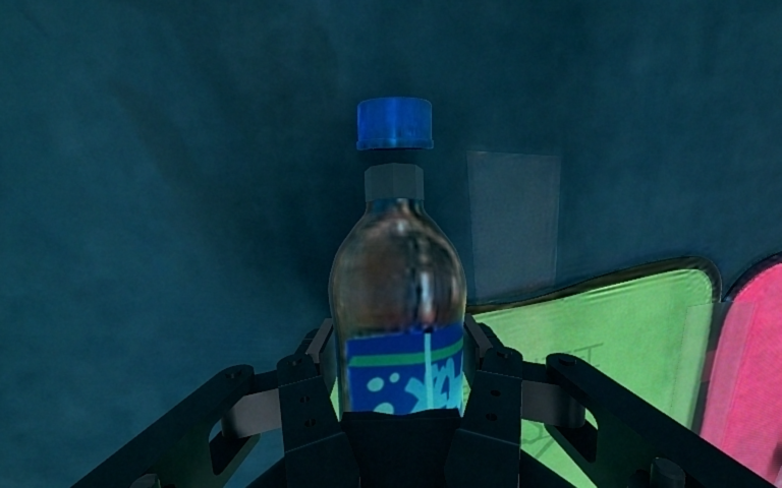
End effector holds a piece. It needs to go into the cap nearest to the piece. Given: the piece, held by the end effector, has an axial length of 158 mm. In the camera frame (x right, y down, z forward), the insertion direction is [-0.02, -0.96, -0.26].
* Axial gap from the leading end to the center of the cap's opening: 0.9 cm
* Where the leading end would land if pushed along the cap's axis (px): [393, 149]
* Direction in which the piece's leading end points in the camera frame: [-0.03, -1.00, 0.00]
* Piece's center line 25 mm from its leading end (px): [395, 227]
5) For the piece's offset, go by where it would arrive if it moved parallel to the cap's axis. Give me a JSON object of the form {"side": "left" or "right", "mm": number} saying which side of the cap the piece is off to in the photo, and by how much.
{"side": "left", "mm": 1}
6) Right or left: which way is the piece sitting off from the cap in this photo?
left
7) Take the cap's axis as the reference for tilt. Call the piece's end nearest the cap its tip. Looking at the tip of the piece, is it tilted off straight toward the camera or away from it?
Away
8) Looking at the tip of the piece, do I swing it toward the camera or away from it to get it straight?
Toward
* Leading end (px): [393, 170]
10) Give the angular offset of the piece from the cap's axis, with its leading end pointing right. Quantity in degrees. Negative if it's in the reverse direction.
-1
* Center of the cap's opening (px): [395, 149]
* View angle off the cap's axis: 88°
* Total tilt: 15°
